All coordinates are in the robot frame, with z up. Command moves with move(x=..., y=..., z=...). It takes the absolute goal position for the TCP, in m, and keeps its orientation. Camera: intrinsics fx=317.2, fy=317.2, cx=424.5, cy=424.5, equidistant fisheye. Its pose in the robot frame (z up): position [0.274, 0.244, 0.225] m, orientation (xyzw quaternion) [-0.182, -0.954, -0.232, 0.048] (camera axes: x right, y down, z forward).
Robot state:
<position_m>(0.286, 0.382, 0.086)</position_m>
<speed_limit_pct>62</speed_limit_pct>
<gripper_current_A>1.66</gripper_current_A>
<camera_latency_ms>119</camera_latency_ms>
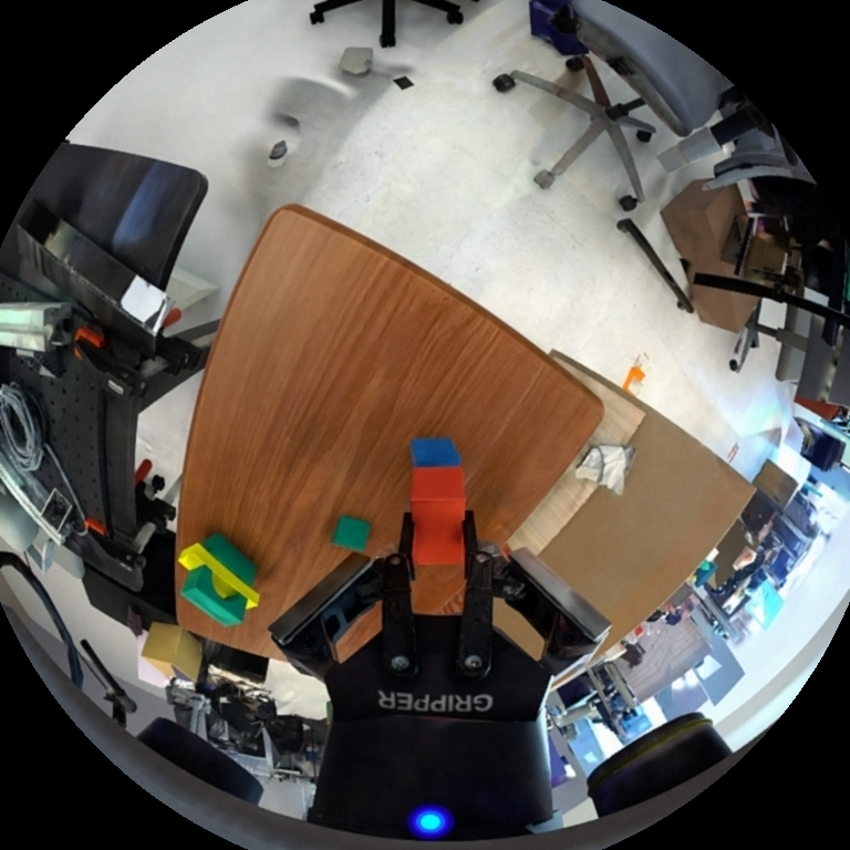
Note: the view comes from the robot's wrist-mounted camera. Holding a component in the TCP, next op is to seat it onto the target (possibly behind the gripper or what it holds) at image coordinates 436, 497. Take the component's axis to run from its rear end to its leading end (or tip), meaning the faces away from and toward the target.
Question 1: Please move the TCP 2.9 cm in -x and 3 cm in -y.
move(x=0.257, y=0.352, z=0.086)
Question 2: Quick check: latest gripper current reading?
1.66 A
